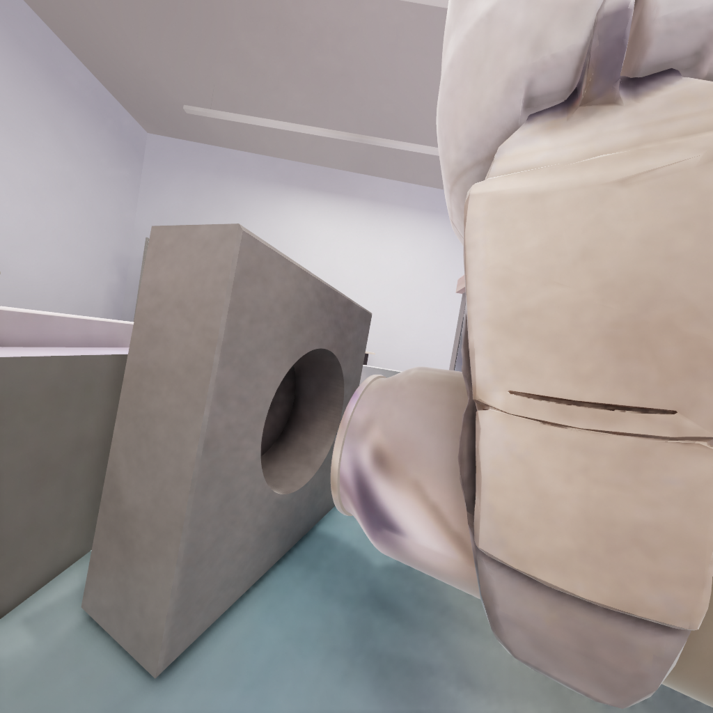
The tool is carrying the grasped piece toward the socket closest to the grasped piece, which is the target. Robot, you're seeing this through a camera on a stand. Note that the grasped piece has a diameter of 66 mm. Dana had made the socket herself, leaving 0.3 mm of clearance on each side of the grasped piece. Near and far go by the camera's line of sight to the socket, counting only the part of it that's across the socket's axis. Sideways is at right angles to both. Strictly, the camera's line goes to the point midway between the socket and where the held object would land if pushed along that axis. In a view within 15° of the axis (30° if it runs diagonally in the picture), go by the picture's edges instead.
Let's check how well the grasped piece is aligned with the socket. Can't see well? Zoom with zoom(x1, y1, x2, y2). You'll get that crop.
zoom(200, 260, 530, 590)
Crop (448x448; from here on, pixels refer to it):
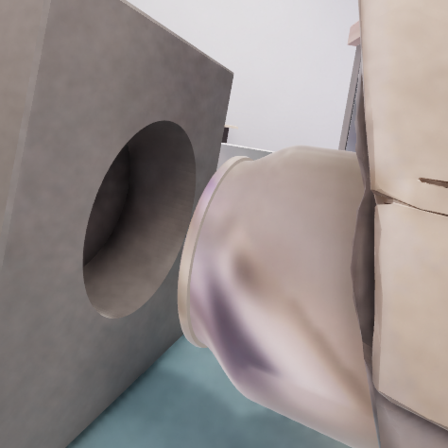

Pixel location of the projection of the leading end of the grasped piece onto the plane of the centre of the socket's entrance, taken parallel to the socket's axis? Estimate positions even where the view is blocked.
(141,220)

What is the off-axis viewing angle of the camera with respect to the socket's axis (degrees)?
62°

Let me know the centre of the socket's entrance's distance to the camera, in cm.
13.4 cm

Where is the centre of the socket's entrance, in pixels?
(152,216)

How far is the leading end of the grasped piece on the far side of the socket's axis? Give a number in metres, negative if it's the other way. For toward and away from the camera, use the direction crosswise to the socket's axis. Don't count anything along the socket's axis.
-0.0060

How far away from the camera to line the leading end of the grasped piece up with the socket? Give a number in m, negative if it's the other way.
0.0060

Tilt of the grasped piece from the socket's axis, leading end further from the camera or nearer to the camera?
further

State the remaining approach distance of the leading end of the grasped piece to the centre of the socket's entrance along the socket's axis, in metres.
0.0295 m

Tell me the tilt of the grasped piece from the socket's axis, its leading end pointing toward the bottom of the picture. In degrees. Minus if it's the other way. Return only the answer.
1

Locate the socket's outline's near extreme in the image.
(95,197)

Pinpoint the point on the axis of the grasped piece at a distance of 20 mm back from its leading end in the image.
(290,264)

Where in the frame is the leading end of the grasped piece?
(224,245)

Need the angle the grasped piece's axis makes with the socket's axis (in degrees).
4°
